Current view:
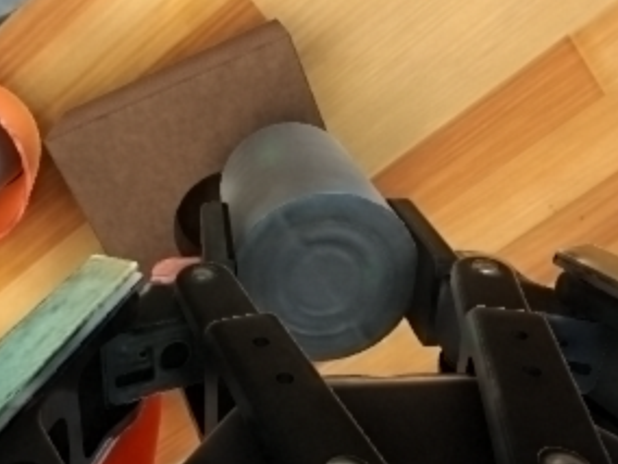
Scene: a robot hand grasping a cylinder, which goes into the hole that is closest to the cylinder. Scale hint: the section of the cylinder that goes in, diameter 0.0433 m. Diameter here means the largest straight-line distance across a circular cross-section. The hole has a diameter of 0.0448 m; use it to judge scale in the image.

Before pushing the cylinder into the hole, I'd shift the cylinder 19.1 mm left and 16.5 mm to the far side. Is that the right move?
Yes. It's already straight, so go ahead.
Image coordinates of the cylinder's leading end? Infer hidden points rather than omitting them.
(287, 187)
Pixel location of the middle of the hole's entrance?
(237, 229)
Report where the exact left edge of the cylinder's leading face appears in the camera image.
(221, 202)
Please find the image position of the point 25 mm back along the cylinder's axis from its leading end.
(300, 218)
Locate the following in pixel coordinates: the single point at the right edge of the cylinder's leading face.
(354, 173)
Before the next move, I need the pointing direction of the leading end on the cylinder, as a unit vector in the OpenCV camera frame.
[-0.04, -0.35, 0.94]
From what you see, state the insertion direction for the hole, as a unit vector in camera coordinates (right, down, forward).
[-0.02, -0.37, 0.93]
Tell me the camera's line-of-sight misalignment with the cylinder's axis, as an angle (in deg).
22
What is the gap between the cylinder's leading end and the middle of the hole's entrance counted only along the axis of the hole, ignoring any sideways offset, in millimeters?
12.3
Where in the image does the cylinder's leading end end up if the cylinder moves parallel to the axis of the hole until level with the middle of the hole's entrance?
(283, 174)
